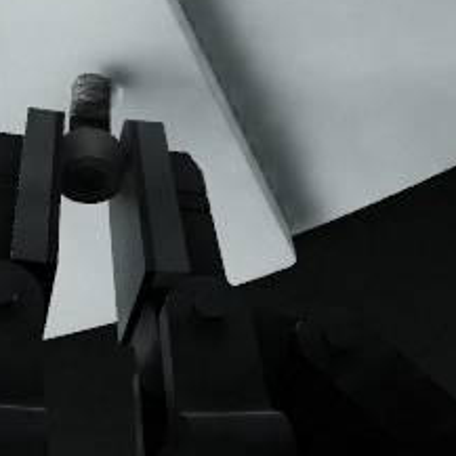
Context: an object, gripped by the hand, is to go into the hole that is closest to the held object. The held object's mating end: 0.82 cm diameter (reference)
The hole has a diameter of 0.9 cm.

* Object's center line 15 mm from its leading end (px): (89, 133)

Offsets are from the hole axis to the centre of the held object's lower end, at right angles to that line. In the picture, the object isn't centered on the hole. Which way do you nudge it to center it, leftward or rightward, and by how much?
Rightward, 2.4 mm

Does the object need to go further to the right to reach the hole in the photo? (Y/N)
Y
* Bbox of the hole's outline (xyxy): [81, 77, 121, 110]
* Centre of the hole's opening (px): (101, 94)
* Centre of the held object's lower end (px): (91, 87)
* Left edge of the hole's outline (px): (81, 92)
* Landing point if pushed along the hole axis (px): (91, 75)
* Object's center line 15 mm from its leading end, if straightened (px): (87, 128)
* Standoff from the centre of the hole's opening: 4.6 mm

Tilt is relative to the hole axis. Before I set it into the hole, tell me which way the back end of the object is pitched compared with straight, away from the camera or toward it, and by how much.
Away from the camera by 5°

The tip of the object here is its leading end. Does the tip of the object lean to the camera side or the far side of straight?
It leans to the camera side, by 5°.

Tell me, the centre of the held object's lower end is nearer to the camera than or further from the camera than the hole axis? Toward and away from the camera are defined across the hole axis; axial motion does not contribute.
Nearer

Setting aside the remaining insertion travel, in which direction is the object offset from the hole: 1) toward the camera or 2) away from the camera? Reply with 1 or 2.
1
